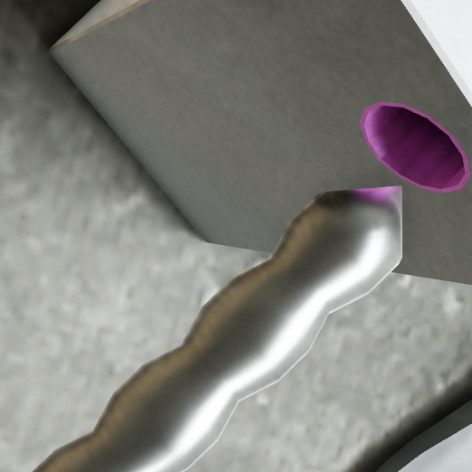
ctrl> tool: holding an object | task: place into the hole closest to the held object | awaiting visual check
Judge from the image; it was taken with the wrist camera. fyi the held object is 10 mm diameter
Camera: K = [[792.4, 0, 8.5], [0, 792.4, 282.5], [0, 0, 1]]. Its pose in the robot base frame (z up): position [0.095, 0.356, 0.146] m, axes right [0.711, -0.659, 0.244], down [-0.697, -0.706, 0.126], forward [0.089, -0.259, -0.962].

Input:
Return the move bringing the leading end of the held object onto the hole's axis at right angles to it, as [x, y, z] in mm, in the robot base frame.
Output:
[0.0, -1.9, -7.2]

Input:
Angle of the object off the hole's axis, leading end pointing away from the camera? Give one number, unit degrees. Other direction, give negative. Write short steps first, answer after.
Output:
Leading end at (402,185)
30 mm back along its center line: (179,401)
If it were straight, that would be at (187,406)
The difference has a component of 3.2 px away from the camera
At about 1.42 px/mm, that's 3.2 / 1.42 = 2.3 mm
Its rear end leans asin(2.3 / 30) = 4° that way, so its leading end points toward the camera
=> -4

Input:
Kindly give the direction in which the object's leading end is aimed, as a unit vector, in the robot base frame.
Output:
[1.00, 0.01, 0.08]

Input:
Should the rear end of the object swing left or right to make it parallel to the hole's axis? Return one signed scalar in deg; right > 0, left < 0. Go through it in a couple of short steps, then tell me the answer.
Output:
Leading end at (402,185)
30 mm back along its center line: (179,401)
If it were straight, that would be at (187,406)
The difference has a component of 8.5 px left
At about 10.91 px/mm, that's 8.5 / 10.91 = 0.8 mm
Its rear end leans asin(0.8 / 30) = 2° that way, so its leading end points right
=> +2

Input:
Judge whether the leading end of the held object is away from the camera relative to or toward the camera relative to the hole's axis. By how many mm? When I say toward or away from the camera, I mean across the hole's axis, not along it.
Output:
toward, 7.2 mm

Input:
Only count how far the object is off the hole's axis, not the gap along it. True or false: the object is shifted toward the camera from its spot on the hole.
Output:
True

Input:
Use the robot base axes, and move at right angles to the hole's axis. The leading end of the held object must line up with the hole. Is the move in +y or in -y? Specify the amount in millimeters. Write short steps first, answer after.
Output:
Move right ≈ -1.9 mm, along [0.00, -0.87, 0.49]
Move away from the camera ≈ 7.2 mm, along [0.00, -0.49, -0.87]
y: -1.9 × -0.87 + 7.2 × -0.49 = -1.9 mm
=> -y, 1.9 mm

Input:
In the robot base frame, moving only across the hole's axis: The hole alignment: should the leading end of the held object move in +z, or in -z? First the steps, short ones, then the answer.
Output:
Move right ≈ -1.9 mm, along [0.00, -0.87, 0.49]
Move away from the camera ≈ 7.2 mm, along [0.00, -0.49, -0.87]
z: -1.9 × 0.49 + 7.2 × -0.87 = -7.2 mm
=> -z
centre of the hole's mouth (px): (412,148)
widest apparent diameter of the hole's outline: 114 px
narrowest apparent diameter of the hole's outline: 60 px
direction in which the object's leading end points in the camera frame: [0.72, -0.70, 0.01]
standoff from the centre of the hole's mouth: 7.9 mm
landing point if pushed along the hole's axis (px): (456,130)
